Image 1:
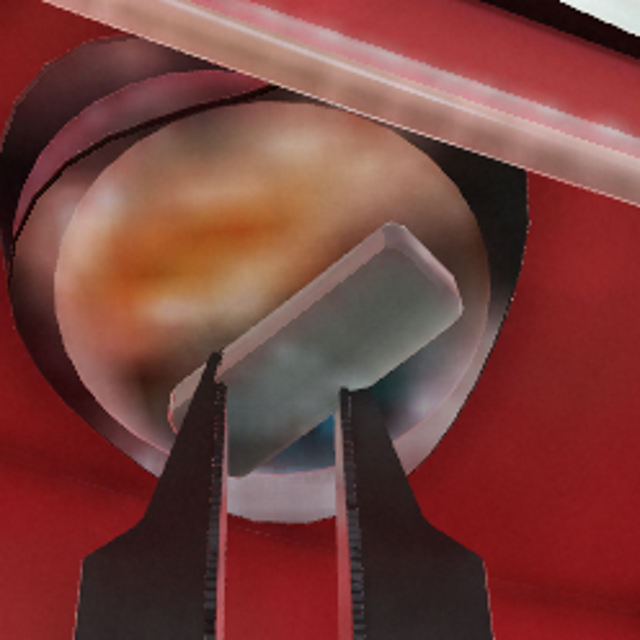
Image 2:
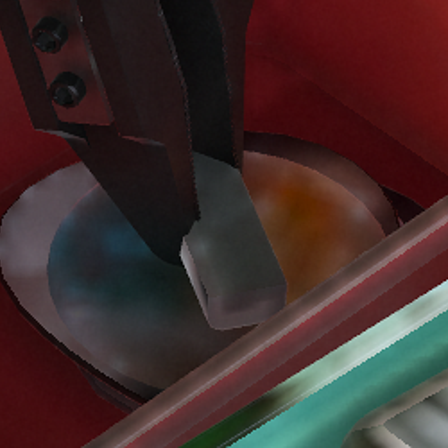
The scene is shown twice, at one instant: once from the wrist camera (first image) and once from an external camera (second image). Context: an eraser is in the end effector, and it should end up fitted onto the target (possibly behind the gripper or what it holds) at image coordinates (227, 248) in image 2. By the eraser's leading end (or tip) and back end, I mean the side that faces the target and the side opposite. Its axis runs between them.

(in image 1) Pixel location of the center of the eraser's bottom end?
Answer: (310, 335)
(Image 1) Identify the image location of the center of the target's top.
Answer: (260, 317)
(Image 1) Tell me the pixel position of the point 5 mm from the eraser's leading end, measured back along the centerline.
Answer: (312, 357)
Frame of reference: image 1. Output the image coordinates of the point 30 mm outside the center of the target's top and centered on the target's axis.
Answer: (260, 467)
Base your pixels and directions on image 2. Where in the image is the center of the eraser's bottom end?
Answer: (215, 250)
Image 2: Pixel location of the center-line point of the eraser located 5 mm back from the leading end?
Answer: (217, 227)
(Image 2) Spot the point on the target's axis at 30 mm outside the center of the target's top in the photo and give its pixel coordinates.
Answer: (233, 108)
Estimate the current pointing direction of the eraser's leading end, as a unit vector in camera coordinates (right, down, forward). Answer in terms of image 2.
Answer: [-0.03, 0.72, 0.69]
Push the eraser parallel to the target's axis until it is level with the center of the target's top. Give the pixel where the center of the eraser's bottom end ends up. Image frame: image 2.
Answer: (214, 273)
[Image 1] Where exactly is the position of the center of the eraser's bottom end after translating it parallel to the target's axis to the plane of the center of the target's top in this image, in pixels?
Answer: (309, 313)
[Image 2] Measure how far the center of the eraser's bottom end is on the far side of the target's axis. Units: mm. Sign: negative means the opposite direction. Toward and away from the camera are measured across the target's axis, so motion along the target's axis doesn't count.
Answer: -6
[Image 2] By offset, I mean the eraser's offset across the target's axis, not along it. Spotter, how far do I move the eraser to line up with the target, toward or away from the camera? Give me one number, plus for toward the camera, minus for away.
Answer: -6 mm
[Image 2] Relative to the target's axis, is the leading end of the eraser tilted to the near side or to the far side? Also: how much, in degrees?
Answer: Far side, 1 deg
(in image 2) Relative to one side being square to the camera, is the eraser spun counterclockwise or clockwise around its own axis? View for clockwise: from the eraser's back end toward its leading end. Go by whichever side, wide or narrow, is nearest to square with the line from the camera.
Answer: Counterclockwise
